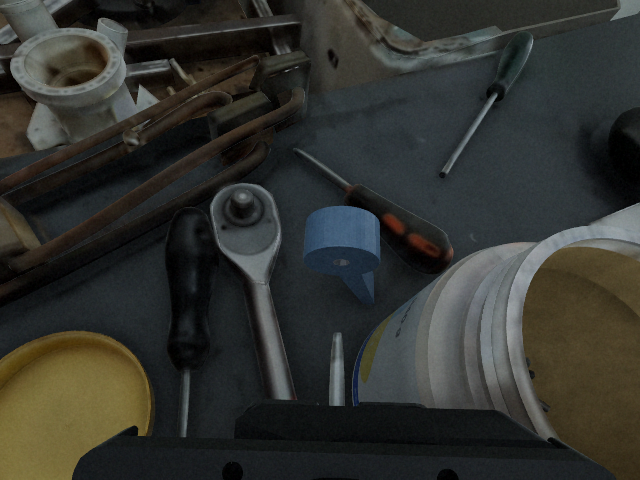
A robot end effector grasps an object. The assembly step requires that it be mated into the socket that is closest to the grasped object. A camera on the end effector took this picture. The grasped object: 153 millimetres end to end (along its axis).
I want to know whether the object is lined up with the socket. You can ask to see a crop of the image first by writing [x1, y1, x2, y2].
[260, 210, 440, 390]
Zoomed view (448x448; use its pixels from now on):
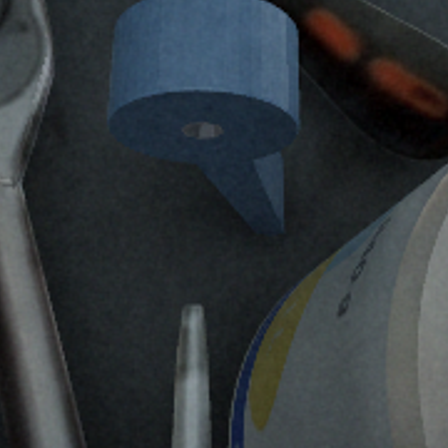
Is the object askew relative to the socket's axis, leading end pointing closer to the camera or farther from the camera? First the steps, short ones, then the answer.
If it were straight, the object would be seen about 78° from end-on
It's seen about 87° from end-on
Its back end leans 87 - 78 = 9° farther from the camera, so its leading end points closer to the camera
So: Closer
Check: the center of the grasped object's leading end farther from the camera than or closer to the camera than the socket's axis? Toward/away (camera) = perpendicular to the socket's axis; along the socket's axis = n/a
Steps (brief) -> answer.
Leading end at [193, 303], socket at [202, 130]
Gap along the axis ≈ 34.6 mm
Pushed straight in, it lands at [198, 134]
Its miss has a component of 3.7 px farther from the camera
Scale that way ≈ 1.88 px/mm
Offset = 3.7 / 1.88 = 2.0 mm
So: Farther
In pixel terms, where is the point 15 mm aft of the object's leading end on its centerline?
[192, 388]
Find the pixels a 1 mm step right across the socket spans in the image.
4.9
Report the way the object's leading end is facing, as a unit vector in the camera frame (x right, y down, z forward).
[0.03, -0.96, 0.29]
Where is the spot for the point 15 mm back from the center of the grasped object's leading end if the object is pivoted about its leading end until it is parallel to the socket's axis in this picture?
[190, 387]
